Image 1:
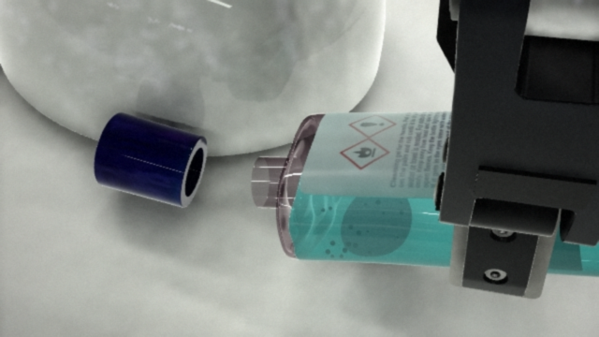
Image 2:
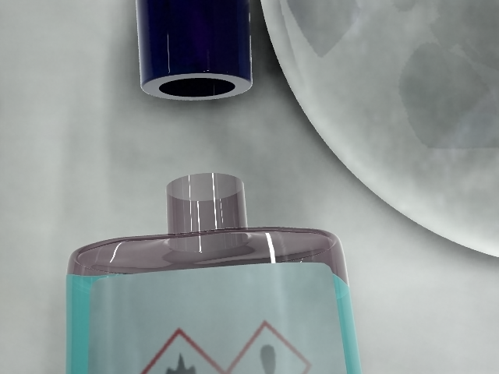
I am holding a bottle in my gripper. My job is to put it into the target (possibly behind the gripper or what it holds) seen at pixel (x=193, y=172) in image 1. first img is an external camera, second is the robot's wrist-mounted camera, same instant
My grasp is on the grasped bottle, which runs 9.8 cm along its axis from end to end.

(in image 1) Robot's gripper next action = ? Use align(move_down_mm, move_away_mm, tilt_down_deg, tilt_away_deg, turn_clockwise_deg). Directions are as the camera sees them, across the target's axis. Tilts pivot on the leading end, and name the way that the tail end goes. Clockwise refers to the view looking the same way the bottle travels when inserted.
align(2.0, 1.7, 12, 12, 0)
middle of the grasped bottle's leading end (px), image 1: [260, 182]
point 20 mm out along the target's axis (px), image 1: [258, 188]
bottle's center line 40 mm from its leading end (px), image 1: [396, 185]
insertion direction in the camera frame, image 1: [-0.96, -0.25, 0.10]
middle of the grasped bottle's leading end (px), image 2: [205, 187]
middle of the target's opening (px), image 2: [197, 87]
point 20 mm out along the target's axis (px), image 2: [203, 186]
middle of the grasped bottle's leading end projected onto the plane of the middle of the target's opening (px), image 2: [198, 83]
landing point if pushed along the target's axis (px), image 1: [194, 165]
